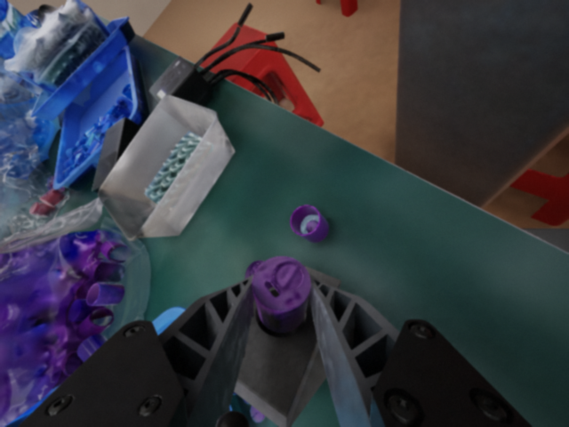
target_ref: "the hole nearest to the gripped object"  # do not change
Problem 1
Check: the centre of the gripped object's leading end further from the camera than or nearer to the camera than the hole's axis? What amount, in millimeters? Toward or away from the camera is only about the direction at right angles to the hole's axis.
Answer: Further, 0.3 mm

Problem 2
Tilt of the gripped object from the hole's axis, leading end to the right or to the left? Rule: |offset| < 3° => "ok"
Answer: ok

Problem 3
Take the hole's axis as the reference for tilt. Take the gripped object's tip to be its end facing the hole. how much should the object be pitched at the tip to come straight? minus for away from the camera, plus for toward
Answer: +11°

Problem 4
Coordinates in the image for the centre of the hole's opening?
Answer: [280, 310]

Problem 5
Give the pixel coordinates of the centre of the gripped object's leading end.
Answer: [282, 306]

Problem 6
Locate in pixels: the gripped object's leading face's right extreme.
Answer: [306, 305]

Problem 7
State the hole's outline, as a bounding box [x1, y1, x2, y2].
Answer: [255, 289, 306, 337]

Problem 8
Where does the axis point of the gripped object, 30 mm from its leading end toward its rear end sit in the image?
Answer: [281, 281]

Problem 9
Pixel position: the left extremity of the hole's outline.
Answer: [255, 311]

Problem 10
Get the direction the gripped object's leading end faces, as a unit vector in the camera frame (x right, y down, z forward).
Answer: [0.00, 0.70, 0.72]

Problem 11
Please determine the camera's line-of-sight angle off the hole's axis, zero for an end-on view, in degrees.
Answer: 31°

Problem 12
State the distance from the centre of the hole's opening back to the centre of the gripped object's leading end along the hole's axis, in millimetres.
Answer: 4.0 mm

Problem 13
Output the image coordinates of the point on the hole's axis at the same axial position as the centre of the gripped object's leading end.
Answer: [280, 306]

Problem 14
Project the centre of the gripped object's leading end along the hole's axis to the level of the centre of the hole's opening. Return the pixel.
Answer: [282, 310]

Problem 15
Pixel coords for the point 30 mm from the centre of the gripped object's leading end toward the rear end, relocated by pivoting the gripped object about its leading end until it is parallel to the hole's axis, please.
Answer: [281, 270]
